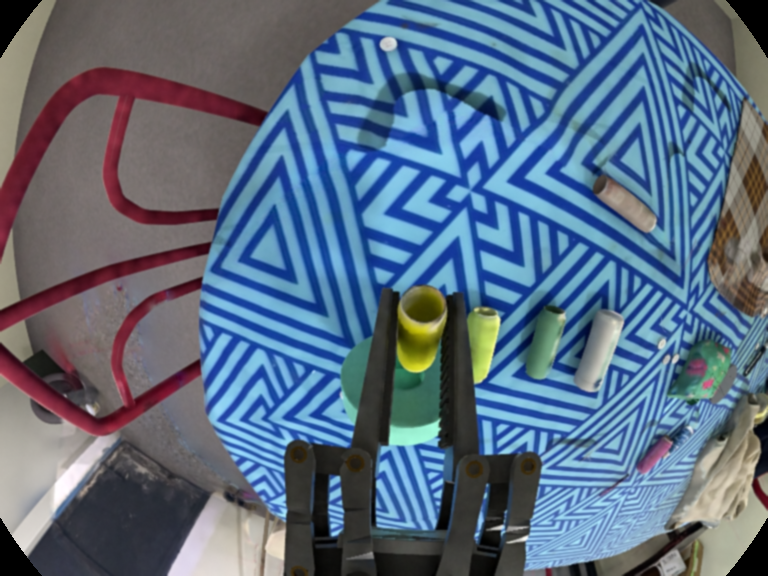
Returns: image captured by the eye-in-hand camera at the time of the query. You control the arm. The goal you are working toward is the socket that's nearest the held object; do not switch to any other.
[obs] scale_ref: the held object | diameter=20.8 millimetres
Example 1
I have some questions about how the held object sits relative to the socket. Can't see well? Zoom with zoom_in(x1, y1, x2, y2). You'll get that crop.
zoom_in(330, 250, 530, 450)
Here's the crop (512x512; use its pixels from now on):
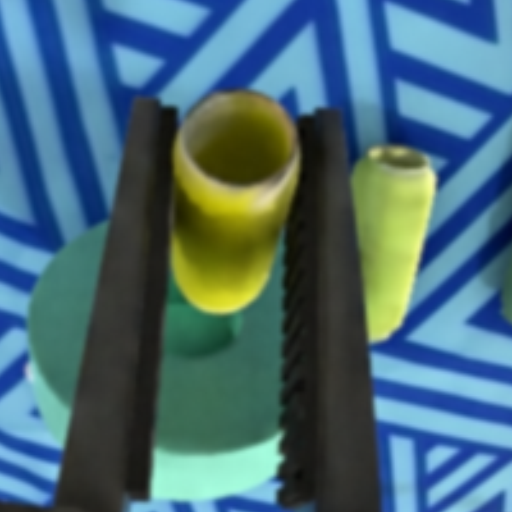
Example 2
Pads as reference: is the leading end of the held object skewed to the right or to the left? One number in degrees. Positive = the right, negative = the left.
0
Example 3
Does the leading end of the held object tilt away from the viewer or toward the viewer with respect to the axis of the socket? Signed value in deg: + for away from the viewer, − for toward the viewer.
21
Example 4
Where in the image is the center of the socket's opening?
[188, 314]
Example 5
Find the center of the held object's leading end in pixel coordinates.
[219, 273]
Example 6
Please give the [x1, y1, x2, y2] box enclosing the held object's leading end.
[177, 236, 261, 313]
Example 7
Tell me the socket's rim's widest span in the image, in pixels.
107
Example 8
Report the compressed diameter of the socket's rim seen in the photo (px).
82
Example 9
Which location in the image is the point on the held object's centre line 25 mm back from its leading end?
[227, 225]
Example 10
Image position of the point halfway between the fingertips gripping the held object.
[234, 147]
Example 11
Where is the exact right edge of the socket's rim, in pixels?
[241, 321]
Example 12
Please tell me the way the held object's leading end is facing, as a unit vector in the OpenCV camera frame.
[0.04, 0.56, 0.82]
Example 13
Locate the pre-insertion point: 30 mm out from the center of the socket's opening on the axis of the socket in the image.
[199, 223]
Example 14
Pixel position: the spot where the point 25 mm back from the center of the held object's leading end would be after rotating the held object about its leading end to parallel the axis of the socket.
[232, 188]
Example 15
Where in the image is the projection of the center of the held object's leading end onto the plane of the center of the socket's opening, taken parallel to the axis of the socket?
[212, 320]
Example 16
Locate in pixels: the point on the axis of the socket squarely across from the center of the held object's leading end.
[193, 267]
